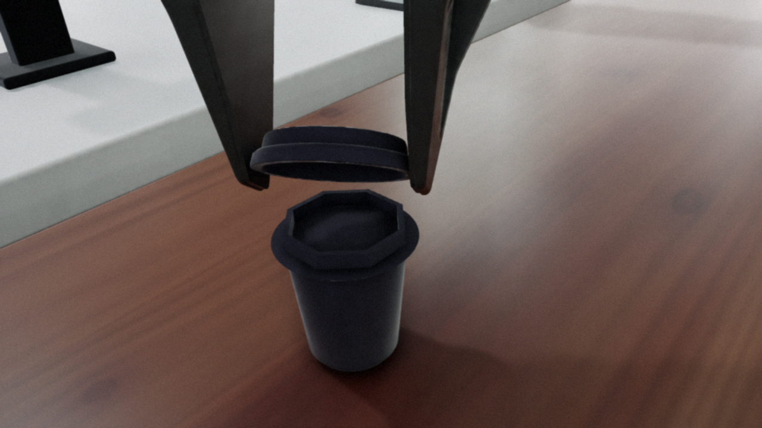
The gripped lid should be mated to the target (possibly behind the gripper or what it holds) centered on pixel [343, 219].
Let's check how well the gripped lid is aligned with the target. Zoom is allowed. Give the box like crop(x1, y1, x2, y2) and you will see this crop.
crop(190, 70, 440, 320)
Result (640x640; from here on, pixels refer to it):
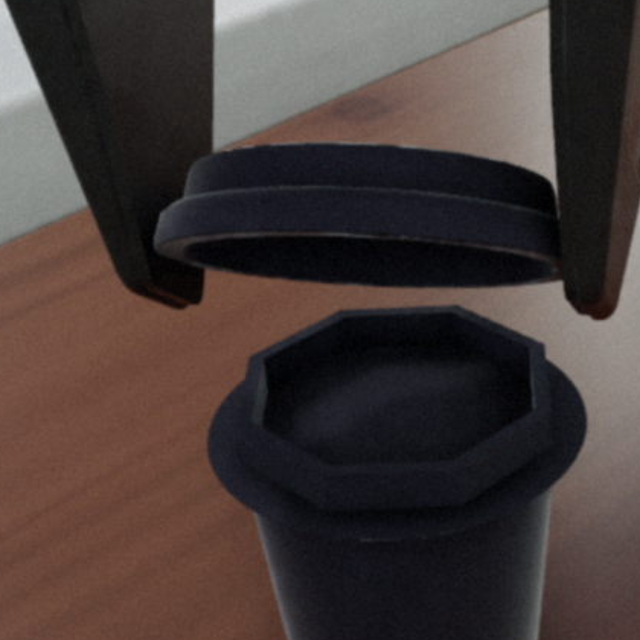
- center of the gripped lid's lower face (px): [370, 263]
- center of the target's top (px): [392, 382]
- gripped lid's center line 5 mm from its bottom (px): [372, 205]
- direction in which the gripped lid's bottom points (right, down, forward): [-0.04, 1.00, -0.06]
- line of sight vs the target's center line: 58°
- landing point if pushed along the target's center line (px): [382, 408]
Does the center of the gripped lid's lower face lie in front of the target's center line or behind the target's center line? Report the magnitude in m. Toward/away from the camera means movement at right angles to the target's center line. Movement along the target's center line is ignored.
in front, 0.004 m
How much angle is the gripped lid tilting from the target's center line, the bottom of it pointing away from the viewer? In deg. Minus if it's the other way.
-35
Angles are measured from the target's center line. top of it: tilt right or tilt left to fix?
left
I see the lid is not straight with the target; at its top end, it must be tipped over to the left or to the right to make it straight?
It must be tipped to the left.
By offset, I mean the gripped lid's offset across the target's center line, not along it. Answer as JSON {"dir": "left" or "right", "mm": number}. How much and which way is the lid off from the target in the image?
{"dir": "left", "mm": 1}
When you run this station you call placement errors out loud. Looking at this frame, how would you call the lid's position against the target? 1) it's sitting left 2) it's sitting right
1
